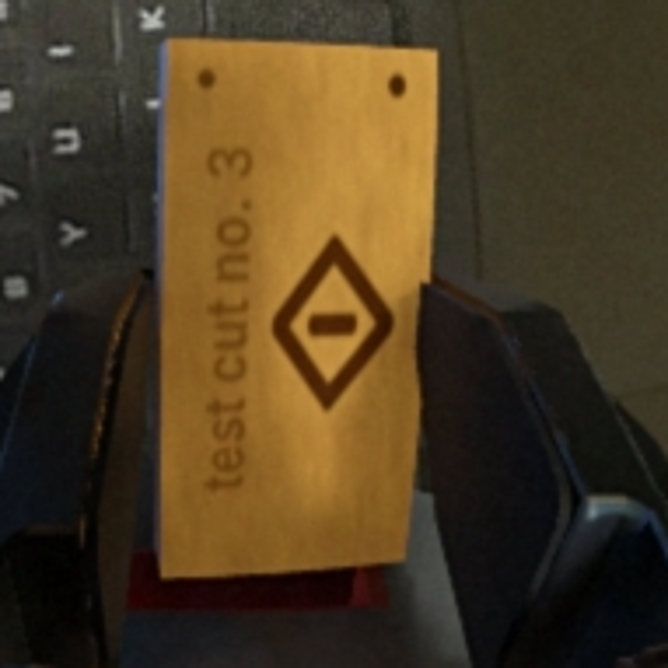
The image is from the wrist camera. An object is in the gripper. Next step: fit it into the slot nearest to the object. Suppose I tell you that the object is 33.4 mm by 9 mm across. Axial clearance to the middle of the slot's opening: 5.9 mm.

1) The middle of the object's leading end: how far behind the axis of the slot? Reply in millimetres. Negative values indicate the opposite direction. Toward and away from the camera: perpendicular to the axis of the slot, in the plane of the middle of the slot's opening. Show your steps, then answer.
Leading end at [279, 556], slot at [241, 580]
Gap along the axis ≈ 5.9 mm
Pushed straight in, it lands at [276, 585]
Its miss has a component of 2.8 px toward the viewer
Scale that way ≈ 4.94 px/mm
Offset = 2.8 / 4.94 = 0.6 mm
Answer: -0.6
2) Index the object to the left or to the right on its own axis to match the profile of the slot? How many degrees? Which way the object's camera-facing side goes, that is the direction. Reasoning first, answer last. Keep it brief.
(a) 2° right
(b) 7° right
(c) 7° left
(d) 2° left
Across its leading end, its midline runs from [157, 563] to [393, 545]
Matched to the slot, that would run from [157, 555] to [398, 552]
So it's rolled about 7° to the right
Answer: c
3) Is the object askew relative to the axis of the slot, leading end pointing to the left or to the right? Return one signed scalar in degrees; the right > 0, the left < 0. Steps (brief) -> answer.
Leading end at [279, 556]
50 mm back along its center line: [295, 193]
If it were straight, that would be at [305, 220]
The difference has a component of 8.4 px to the left
At about 8.63 px/mm, that's 8.4 / 8.63 = 1.0 mm
Its back end leans asin(1.0 / 50) = 1° that way, so its leading end points to the right
Answer: 1
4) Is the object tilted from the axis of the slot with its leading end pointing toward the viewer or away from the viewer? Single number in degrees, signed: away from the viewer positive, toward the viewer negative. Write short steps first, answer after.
If it were straight, the object would be seen about 46° from end-on
It's seen about 60° from end-on
Its back end leans 60 - 46 = 14° away from the viewer, so its leading end points toward the viewer
Answer: -14
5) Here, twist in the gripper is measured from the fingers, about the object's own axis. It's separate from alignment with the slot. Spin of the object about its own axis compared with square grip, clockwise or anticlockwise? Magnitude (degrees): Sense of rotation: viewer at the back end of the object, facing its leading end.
9° anticlockwise
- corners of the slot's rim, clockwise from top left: [118, 551], [359, 550], [371, 604], [112, 607]
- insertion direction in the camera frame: [-0.02, 0.94, 0.34]
